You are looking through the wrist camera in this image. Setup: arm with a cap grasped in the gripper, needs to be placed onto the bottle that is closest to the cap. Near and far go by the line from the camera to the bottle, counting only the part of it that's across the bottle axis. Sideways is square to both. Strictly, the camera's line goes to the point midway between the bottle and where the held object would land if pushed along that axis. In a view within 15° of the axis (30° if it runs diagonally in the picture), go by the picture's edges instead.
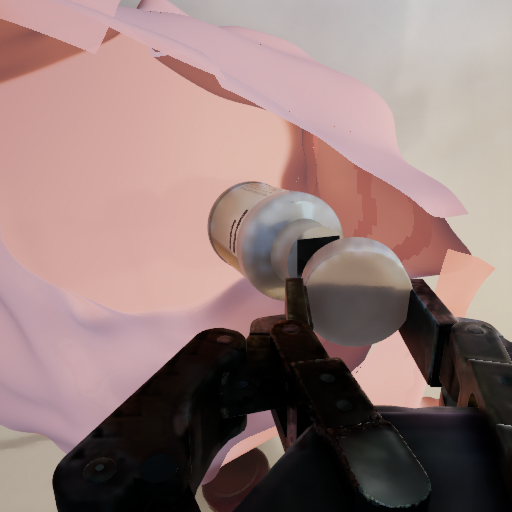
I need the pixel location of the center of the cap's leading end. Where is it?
(352, 285)
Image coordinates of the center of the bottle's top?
(318, 260)
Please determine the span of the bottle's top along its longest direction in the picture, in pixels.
69 px
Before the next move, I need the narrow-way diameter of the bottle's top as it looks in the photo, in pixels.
57 px
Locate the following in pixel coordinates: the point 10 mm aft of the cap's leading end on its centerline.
(355, 297)
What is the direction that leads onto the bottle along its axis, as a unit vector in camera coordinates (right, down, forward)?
[-0.36, -0.23, 0.90]
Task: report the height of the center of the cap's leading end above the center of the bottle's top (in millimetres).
32.6 mm
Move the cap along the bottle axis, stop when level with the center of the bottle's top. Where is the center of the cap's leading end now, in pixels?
(311, 263)
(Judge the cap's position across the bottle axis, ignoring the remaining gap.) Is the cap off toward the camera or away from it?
toward
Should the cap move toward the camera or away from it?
away
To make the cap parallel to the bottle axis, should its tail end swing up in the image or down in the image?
up
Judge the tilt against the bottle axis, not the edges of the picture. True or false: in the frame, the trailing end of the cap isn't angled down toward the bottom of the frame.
False
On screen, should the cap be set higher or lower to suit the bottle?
higher
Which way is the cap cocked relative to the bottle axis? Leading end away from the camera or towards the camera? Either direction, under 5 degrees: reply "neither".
away
